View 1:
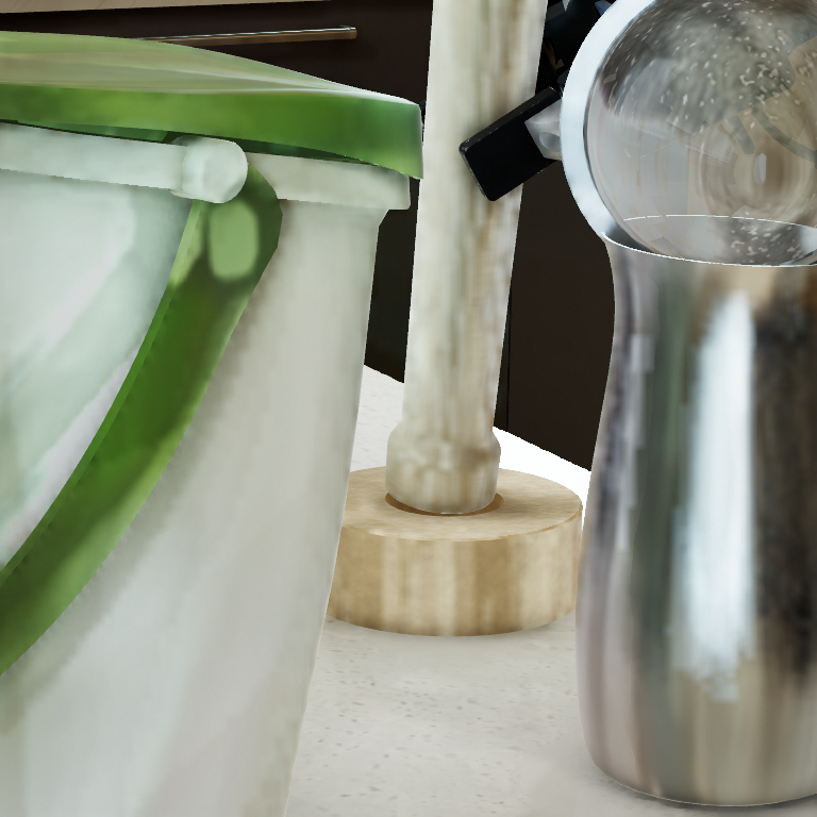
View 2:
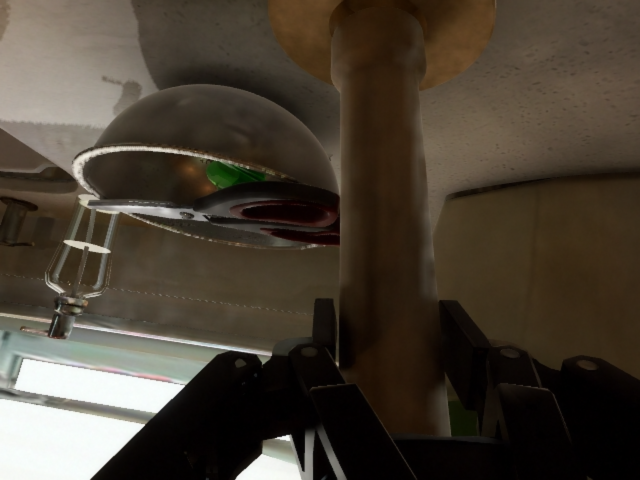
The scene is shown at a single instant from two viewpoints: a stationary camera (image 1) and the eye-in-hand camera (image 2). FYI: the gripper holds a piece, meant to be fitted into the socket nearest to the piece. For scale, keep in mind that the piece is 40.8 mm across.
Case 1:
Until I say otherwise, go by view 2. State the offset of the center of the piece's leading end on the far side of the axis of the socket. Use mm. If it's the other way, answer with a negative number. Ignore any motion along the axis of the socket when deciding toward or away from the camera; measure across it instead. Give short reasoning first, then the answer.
View 2: leading end at [376, 39], socket at [377, 30]
View 1: leading end at [439, 492], socket at [444, 499]
Let g be the gap along the axis, d the offset away from view 2's camera, and s the offset to the right in view 2
s ≈ 0.3 mm
In view 2 it looks 3.5 mm out along the axis: 0.75 g + 0.66 d = 3.5
In view 1 it looks 2.4 mm out along the axis: 0.96 g - 0.11 d - 0.26 s = 2.4
Solving: g = 2.8 mm, d = 2.1 mm
Final answer: 2.1
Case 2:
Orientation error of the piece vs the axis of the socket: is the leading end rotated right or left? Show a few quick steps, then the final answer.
Leading end at [376, 39]
50 mm back along its center line: [381, 139]
If it were straight, that would be at [363, 139]
The difference has a component of 17.7 px right
At about 2.45 px/mm, that's 17.7 / 2.45 = 7.2 mm
Its rear end leans asin(7.2 / 50) = 8° that way, so its leading end points left
Final answer: left
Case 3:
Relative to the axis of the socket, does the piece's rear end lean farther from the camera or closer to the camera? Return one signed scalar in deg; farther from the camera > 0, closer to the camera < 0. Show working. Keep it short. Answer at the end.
If it were straight, the piece would be seen about 50° from end-on
It's seen about 49° from end-on
Its rear end leans 50 - 49 = 1° closer to the camera, so its leading end points farther from the camera
Final answer: -1
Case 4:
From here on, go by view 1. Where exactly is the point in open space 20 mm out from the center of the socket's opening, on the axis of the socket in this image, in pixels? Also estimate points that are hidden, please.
[445, 444]
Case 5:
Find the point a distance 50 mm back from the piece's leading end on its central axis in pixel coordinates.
[453, 359]
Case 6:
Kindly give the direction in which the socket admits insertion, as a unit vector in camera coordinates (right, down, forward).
[-0.02, 0.97, 0.25]
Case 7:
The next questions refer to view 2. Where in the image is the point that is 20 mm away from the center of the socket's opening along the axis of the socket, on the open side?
[372, 68]
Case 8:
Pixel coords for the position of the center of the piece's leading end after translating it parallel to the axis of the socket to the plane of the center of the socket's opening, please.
[377, 33]
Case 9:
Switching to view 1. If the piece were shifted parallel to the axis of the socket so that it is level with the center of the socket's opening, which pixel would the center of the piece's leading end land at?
[439, 500]
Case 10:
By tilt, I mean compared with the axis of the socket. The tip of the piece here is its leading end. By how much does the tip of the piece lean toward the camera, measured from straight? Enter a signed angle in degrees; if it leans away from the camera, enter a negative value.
-7°
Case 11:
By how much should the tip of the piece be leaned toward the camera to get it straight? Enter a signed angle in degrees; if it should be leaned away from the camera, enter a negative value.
7°
